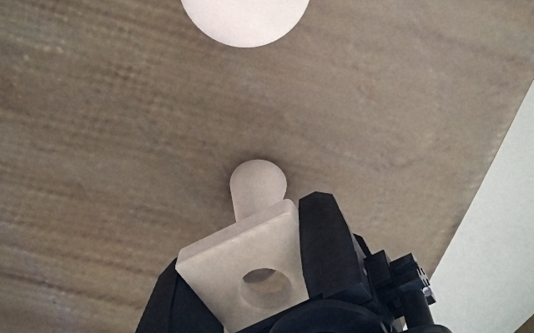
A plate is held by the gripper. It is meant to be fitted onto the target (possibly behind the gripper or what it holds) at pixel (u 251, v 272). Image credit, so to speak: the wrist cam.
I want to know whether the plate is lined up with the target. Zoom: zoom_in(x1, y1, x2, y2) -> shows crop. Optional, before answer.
zoom_in(130, 73, 390, 333)
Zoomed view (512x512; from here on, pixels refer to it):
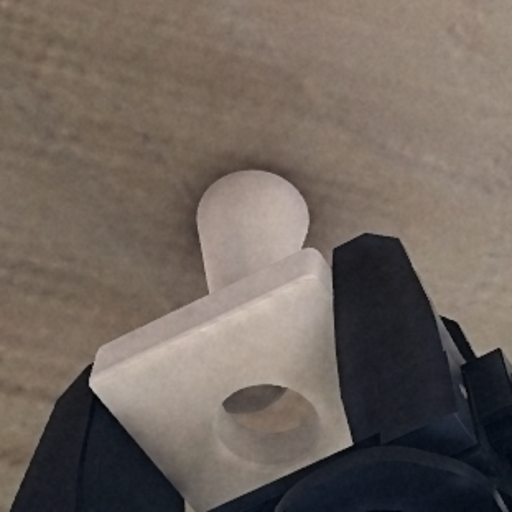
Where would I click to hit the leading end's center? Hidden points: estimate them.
[272, 389]
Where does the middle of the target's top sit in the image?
[239, 392]
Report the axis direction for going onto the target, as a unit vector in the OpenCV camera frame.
[0.03, -0.47, 0.88]
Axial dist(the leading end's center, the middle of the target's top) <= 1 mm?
Yes
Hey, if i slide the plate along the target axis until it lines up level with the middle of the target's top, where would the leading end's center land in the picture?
[272, 386]
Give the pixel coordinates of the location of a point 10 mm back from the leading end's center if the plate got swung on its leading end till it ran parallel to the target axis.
[270, 427]
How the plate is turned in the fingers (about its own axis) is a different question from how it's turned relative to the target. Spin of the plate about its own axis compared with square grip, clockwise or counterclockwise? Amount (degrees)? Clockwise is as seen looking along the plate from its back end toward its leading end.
1 degree clockwise
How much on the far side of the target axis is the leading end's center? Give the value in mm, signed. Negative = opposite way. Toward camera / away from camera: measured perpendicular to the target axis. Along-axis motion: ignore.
-1.8
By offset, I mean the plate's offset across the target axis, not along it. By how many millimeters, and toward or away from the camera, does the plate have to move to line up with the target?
1.8 mm away from the camera.
